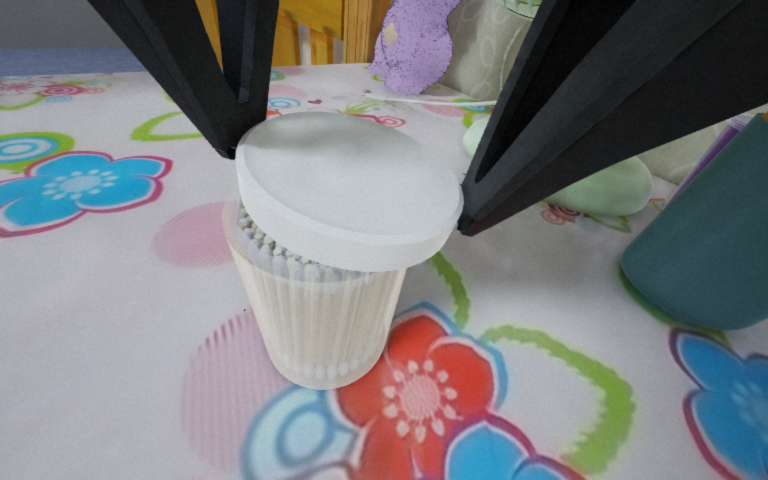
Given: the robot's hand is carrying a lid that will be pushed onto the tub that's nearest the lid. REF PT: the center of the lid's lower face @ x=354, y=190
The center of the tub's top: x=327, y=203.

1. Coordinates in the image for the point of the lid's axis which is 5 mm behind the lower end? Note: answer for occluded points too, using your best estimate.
x=357, y=174
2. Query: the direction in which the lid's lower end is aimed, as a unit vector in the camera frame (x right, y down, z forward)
[-0.25, 0.69, 0.68]
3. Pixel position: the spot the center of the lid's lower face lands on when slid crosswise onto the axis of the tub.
x=327, y=183
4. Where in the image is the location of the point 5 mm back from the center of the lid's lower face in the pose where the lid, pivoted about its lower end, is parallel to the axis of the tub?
x=355, y=173
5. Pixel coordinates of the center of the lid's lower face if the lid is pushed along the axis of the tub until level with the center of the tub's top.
x=352, y=210
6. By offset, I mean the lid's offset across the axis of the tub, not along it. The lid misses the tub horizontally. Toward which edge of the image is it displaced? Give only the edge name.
right
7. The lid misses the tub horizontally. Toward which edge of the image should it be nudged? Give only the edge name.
left
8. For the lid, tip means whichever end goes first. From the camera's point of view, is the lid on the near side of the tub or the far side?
The near side.
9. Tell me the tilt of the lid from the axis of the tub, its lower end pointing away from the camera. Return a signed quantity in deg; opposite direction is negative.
1
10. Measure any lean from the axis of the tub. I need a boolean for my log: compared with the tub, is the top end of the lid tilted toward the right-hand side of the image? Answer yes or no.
yes
